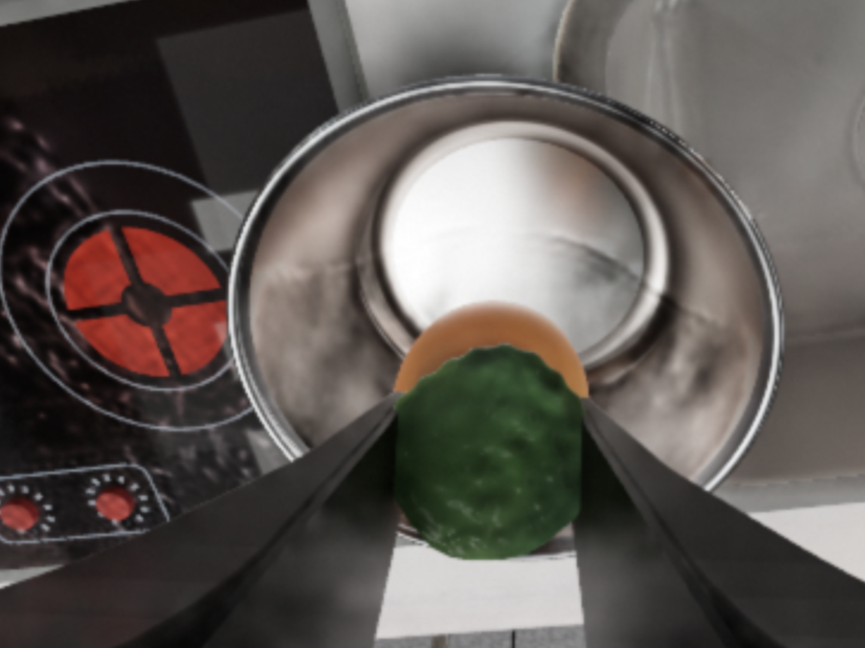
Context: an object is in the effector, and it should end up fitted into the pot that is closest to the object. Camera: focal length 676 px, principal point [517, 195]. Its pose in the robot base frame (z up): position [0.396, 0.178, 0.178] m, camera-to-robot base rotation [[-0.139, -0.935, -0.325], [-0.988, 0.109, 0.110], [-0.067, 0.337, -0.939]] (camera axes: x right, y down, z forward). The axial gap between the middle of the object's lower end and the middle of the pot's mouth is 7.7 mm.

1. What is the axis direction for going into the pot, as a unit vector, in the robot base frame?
[0.00, 0.00, -1.00]
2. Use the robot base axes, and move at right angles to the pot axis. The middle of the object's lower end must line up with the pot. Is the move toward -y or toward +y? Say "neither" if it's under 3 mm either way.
neither
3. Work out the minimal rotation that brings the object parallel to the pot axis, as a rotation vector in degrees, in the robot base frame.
[-7, -21, 0]
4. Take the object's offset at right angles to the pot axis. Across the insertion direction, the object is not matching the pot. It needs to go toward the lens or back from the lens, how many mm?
Toward the lens, 4.5 mm.
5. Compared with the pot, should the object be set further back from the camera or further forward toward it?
Further forward
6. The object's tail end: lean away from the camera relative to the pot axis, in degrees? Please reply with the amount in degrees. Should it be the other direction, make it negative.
-22
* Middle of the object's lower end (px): [493, 387]
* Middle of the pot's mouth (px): [497, 348]
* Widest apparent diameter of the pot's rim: 534 px
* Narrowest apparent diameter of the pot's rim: 453 px
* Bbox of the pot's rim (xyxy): [238, 91, 768, 547]
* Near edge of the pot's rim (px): [541, 88]
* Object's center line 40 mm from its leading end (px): [483, 454]
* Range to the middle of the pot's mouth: 14.9 cm
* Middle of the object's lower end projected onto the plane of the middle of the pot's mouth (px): [497, 366]
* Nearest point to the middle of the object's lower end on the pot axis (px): [494, 369]
